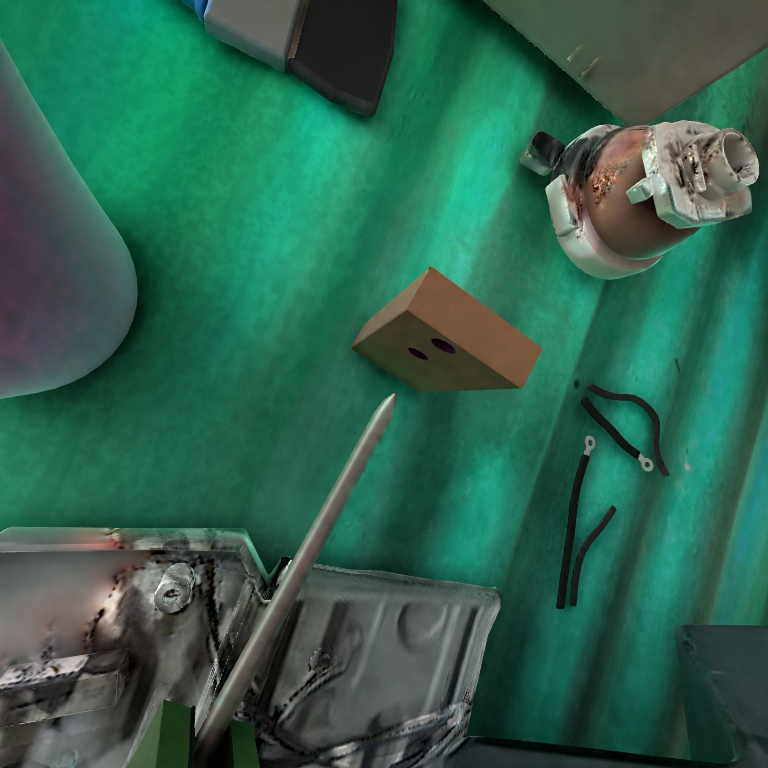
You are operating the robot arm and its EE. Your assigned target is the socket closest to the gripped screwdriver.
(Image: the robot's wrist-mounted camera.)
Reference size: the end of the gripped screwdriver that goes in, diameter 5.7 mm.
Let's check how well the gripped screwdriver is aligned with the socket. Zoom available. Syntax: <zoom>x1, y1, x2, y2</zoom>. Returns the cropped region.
<zoom>270, 280, 470, 480</zoom>
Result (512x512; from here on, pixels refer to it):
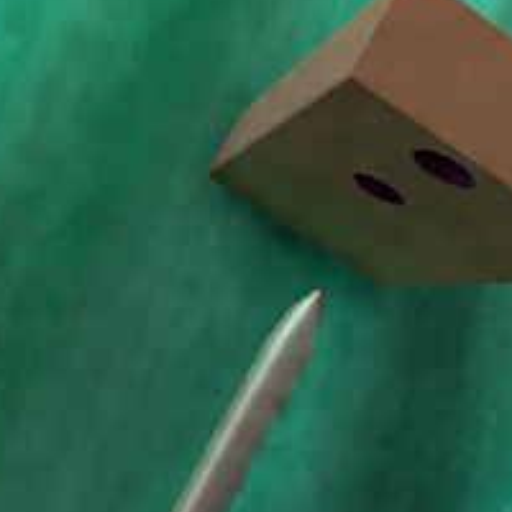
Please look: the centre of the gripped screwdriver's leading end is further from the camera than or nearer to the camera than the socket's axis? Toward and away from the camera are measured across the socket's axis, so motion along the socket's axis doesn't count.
Nearer
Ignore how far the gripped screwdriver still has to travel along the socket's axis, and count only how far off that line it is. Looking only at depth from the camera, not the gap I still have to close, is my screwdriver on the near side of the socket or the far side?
It's on the near side.
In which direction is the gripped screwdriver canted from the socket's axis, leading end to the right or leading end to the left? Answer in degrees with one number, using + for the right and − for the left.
-1
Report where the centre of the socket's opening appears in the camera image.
(443, 168)
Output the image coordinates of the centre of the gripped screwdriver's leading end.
(318, 292)
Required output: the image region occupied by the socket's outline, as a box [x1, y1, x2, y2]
[413, 150, 473, 187]
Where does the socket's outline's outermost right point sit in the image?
(473, 185)
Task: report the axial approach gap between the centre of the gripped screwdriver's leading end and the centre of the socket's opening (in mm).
22.2 mm
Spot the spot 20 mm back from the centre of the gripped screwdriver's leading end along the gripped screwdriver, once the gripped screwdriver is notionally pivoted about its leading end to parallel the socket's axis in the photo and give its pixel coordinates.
(237, 437)
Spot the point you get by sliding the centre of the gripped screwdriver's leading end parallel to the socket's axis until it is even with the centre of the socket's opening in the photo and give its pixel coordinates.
(403, 142)
